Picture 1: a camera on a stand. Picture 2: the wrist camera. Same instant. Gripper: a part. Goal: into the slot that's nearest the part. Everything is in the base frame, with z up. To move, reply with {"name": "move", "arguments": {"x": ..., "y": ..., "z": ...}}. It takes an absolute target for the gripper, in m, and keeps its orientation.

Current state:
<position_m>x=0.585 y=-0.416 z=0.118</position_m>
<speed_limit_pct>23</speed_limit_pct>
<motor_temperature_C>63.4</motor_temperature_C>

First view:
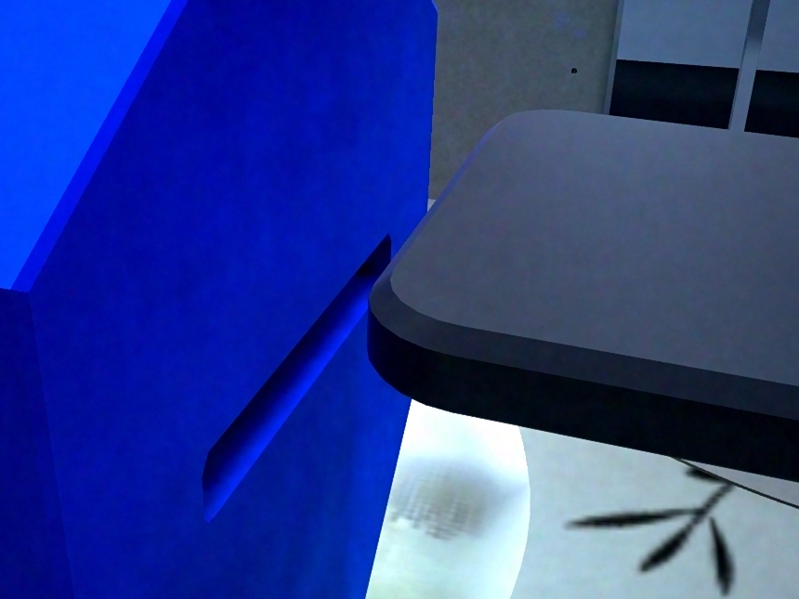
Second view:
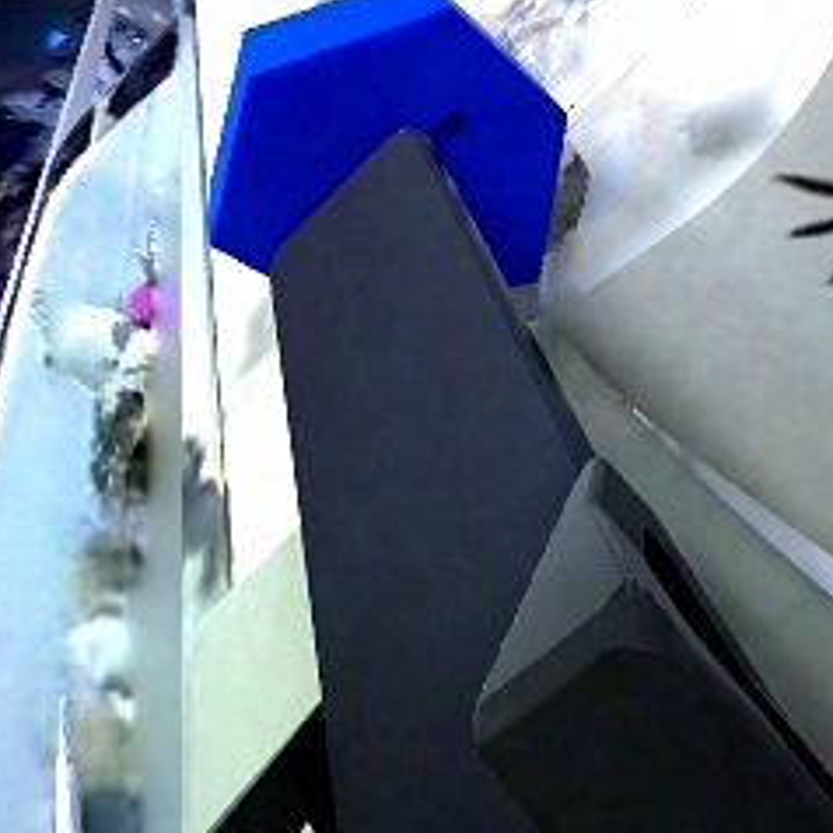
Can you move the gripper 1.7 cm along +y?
{"name": "move", "arguments": {"x": 0.585, "y": -0.399, "z": 0.118}}
